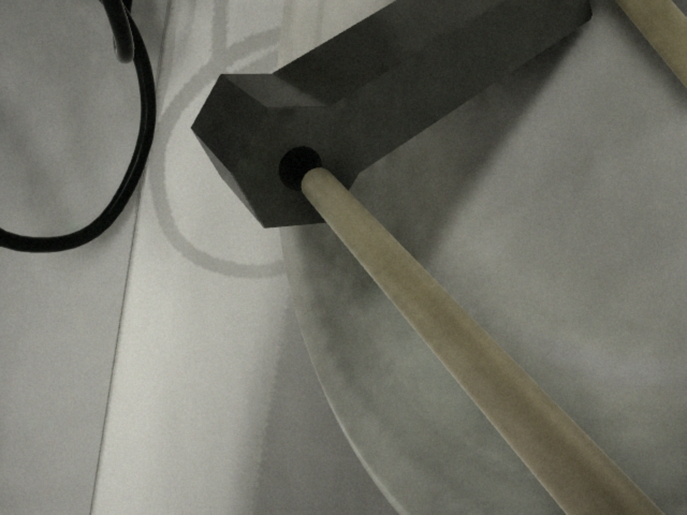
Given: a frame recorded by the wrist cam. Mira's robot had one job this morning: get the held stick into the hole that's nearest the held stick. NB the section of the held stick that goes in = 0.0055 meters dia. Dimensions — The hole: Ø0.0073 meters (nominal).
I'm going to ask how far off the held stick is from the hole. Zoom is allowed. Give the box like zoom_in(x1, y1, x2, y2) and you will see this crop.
zoom_in(240, 100, 390, 250)
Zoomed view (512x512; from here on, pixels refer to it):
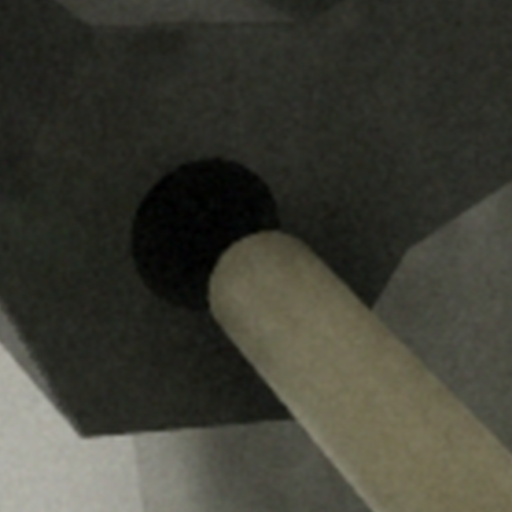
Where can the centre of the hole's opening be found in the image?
[206, 235]
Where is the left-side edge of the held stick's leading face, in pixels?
[205, 290]
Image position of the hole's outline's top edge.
[204, 158]
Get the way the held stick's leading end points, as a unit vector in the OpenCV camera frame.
[-0.33, -0.42, 0.84]
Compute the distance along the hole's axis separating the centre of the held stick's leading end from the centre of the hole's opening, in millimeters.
1.2
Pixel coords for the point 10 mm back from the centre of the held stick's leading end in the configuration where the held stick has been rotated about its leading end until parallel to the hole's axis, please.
[344, 353]
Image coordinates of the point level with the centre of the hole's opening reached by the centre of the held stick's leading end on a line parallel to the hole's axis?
[252, 275]
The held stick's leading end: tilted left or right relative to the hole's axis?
right
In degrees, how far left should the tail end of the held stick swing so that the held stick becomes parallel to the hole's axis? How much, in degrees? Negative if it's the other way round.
-4
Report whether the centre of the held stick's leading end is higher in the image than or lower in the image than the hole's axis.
lower
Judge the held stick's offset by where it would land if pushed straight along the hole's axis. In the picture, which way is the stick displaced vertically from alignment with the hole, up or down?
Down
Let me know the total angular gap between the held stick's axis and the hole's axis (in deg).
4
